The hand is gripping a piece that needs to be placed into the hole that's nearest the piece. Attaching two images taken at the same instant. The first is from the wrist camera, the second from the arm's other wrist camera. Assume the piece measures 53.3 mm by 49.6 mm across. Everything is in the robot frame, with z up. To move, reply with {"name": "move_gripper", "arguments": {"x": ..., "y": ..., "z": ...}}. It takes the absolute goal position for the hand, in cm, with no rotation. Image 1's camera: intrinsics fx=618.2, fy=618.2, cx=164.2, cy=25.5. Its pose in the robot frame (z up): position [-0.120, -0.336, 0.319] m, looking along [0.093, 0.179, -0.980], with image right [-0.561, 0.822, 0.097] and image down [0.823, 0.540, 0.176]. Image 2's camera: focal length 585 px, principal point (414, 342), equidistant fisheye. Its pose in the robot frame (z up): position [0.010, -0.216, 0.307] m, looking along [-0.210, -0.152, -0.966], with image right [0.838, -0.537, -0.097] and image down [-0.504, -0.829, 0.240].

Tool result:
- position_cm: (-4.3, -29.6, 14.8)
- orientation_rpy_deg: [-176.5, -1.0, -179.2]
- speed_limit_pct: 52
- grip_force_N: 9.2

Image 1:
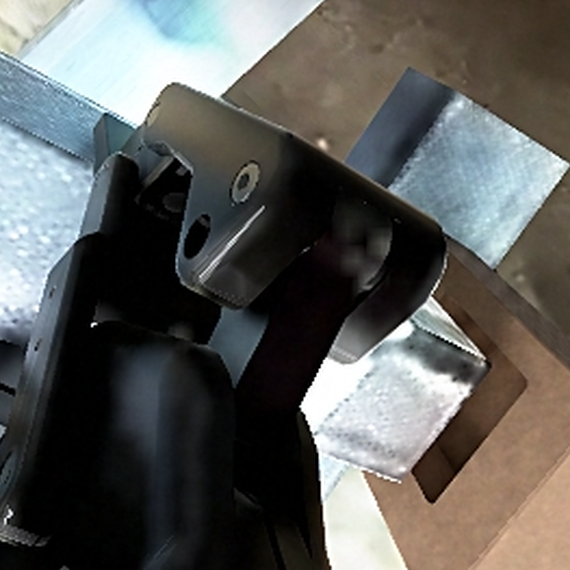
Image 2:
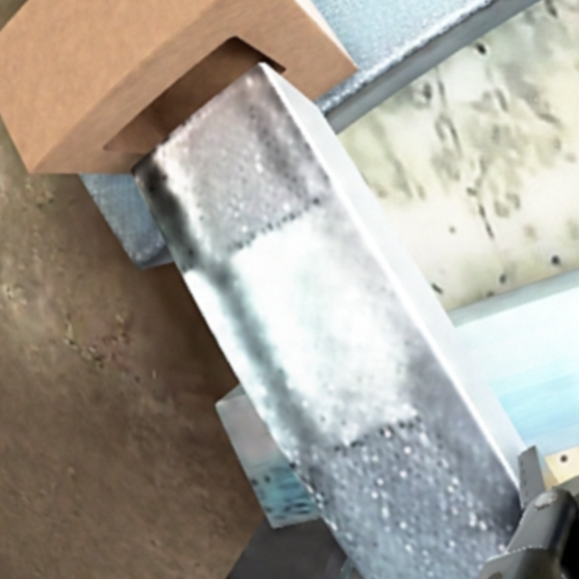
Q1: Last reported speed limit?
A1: 52%
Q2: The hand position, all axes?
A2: (-4.3, -29.6, 14.8)
